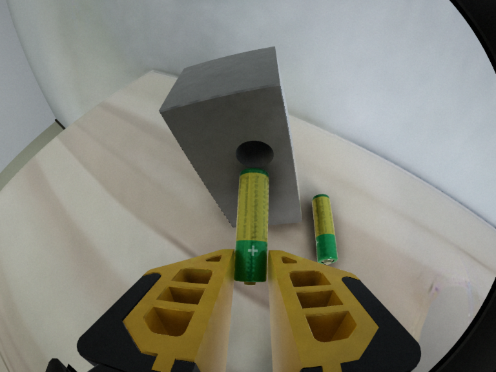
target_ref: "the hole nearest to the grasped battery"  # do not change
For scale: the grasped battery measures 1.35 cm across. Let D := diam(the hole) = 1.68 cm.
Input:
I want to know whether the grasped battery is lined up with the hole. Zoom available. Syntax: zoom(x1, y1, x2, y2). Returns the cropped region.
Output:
zoom(140, 110, 360, 330)
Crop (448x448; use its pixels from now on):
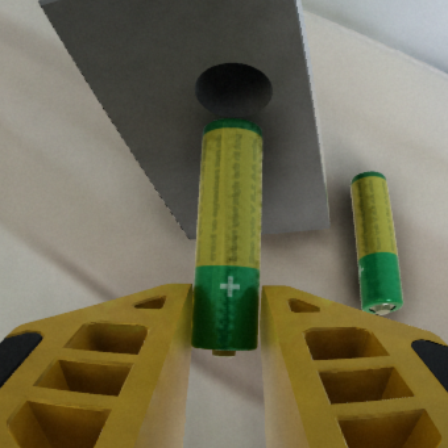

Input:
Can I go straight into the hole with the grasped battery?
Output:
Not yet. Swing the grasped battery's rear end 16° toward the viewer, pivoting on its leading end. Shift the grasped battery 9.4 mm toward the viewer. Then guide it straight in.

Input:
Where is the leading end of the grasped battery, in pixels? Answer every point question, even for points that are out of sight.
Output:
[233, 127]

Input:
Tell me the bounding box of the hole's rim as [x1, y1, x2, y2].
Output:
[194, 62, 272, 117]

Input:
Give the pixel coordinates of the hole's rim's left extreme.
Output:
[194, 90]

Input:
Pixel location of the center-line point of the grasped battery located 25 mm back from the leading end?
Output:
[228, 235]

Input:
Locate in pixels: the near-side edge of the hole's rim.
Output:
[234, 62]

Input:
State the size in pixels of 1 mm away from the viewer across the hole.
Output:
3.2

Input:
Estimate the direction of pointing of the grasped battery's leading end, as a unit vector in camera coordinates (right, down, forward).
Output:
[0.04, -0.93, 0.36]

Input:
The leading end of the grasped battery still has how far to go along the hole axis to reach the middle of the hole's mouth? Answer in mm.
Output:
2.3 mm

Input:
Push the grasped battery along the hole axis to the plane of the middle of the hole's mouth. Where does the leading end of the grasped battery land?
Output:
[233, 120]

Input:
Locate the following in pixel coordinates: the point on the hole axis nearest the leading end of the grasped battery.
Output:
[233, 99]
